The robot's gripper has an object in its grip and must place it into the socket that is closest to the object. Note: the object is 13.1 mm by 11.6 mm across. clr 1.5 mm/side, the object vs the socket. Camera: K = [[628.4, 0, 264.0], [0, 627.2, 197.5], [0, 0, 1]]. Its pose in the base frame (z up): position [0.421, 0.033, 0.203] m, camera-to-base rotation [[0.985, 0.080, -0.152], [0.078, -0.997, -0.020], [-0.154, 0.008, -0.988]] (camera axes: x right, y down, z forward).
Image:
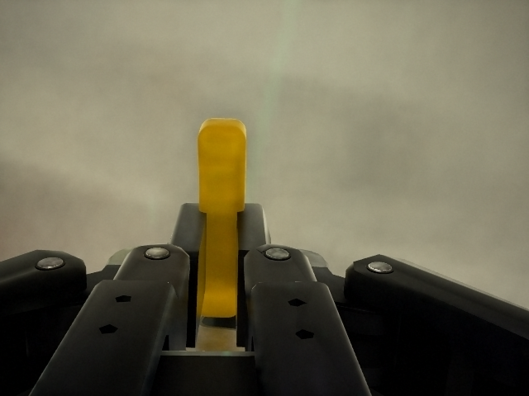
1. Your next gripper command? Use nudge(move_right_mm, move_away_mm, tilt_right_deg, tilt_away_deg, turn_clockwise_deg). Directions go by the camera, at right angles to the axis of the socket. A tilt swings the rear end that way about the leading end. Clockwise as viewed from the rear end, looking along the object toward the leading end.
nudge(3.9, -0.8, 1, 11, 11)
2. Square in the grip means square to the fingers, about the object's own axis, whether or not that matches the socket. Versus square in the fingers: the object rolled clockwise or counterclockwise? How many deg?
3 degrees clockwise
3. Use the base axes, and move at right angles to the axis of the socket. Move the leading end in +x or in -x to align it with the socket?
+x
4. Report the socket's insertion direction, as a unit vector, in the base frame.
[0.00, -0.98, -0.21]
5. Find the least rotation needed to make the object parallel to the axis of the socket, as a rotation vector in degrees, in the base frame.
[-10, 0, 2]
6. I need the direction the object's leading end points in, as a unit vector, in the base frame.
[-0.03, -0.92, -0.38]
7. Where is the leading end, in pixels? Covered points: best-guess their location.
(219, 308)
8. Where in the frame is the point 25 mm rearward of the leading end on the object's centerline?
(220, 226)
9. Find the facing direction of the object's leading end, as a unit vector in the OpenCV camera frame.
[-0.04, 0.91, 0.40]
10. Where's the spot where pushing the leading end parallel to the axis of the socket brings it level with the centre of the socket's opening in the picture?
(219, 314)
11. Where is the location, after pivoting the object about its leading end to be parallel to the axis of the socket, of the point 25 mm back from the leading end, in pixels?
(222, 219)
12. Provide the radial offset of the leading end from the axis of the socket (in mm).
4
